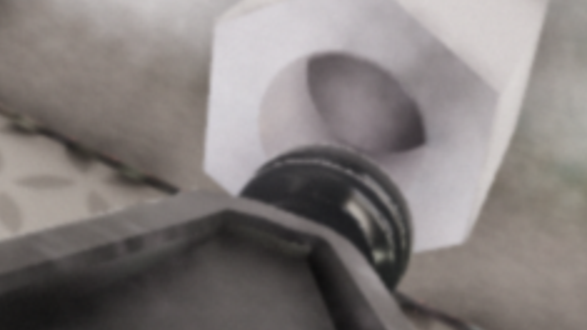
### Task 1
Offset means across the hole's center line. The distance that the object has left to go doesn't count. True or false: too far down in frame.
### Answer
True

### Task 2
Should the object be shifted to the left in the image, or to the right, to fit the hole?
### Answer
It should be shifted to the left.

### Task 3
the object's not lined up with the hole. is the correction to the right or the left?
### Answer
to the left
